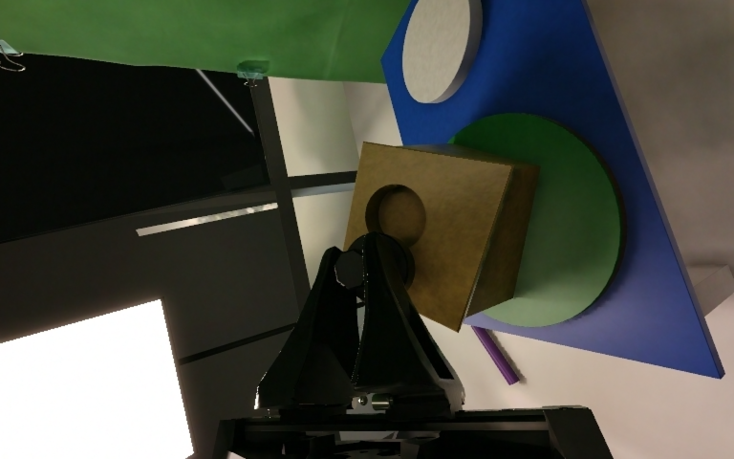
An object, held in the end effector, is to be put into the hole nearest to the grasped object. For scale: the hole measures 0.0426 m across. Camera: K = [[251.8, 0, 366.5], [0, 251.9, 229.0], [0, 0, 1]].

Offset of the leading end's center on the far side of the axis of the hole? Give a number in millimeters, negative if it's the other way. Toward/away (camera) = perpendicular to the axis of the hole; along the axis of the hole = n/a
15

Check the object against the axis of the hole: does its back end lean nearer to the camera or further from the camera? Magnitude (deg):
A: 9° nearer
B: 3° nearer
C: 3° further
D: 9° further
A

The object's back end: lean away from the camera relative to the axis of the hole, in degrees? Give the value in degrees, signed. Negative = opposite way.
-9

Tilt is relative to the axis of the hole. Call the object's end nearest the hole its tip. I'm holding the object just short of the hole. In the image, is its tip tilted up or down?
Down

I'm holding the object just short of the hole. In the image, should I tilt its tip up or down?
Up

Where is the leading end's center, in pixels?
(383, 267)

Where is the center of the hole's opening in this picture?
(393, 217)

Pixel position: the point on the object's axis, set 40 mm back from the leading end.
(353, 269)

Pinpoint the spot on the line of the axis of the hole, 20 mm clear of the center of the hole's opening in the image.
(378, 220)

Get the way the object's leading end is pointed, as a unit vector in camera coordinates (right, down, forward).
[0.43, 0.11, 0.90]

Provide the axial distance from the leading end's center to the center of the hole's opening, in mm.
6 mm

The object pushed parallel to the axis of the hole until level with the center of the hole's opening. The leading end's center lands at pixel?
(387, 265)

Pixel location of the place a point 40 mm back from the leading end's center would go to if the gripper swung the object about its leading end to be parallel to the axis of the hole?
(347, 286)
